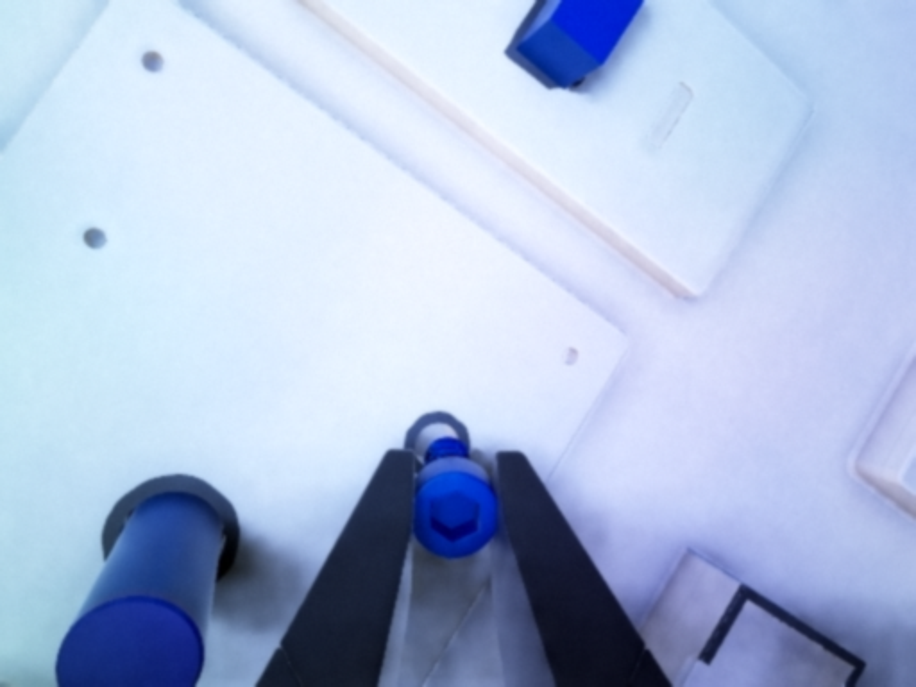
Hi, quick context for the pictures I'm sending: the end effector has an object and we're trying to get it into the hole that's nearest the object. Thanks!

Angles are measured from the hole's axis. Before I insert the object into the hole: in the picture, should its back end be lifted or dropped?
Lifted
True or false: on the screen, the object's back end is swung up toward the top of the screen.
False
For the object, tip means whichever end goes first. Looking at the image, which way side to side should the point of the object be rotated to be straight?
Left
